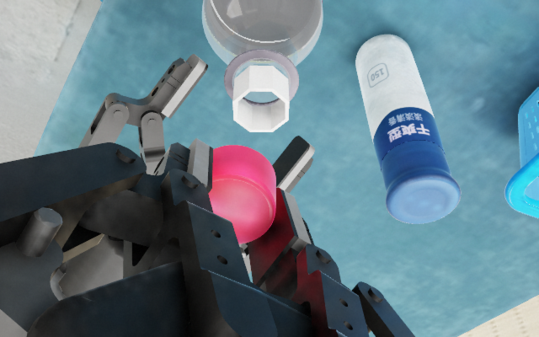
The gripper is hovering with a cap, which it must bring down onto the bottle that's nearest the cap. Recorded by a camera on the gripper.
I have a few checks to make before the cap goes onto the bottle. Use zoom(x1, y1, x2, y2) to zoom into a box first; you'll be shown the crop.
zoom(150, 30, 370, 250)
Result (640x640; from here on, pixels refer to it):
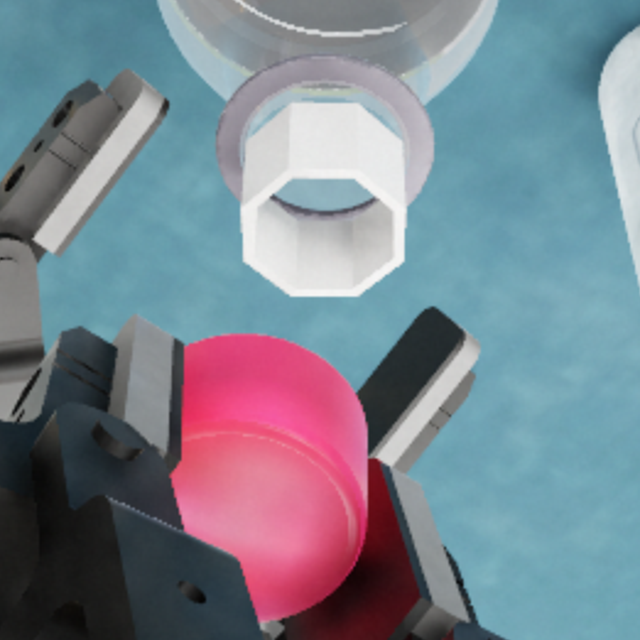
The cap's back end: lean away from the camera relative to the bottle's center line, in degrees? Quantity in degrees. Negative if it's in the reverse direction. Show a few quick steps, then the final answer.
If it were straight, the cap would be seen about 47° from end-on
It's seen about 33° from end-on
Its back end leans 47 - 33 = 14° nearer to the camera, so its leading end points further from the camera
=> -14
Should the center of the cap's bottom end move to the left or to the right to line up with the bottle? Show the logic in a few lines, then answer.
Leading end at (248, 438), bottle at (323, 235)
Gap along the axis ≈ 36.1 mm
Pushed straight on, it lands at (260, 253)
Its miss has a component of 62.7 px to the left
Scale that way ≈ 7.08 px/mm
Offset = 62.7 / 7.08 = 8.9 mm
=> right
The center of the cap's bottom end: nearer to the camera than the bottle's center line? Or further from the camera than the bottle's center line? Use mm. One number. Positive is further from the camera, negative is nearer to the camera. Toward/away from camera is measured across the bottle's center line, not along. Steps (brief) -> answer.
Leading end at (248, 438), bottle at (323, 235)
Gap along the axis ≈ 36.1 mm
Pushed straight on, it lands at (260, 253)
Its miss has a component of 20.9 px further from the camera
Scale that way ≈ 5.51 px/mm
Offset = 20.9 / 5.51 = 3.8 mm
=> 3.8
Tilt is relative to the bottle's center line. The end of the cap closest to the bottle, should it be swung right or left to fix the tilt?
It should be swung left.
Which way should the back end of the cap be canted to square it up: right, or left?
It should be canted right.
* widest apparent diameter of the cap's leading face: 239 px
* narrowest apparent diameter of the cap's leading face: 199 px
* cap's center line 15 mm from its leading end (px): (238, 508)
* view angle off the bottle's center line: 39 degrees
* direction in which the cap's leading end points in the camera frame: [0.02, -0.52, 0.85]
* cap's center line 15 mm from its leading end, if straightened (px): (242, 530)
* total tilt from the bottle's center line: 14 degrees
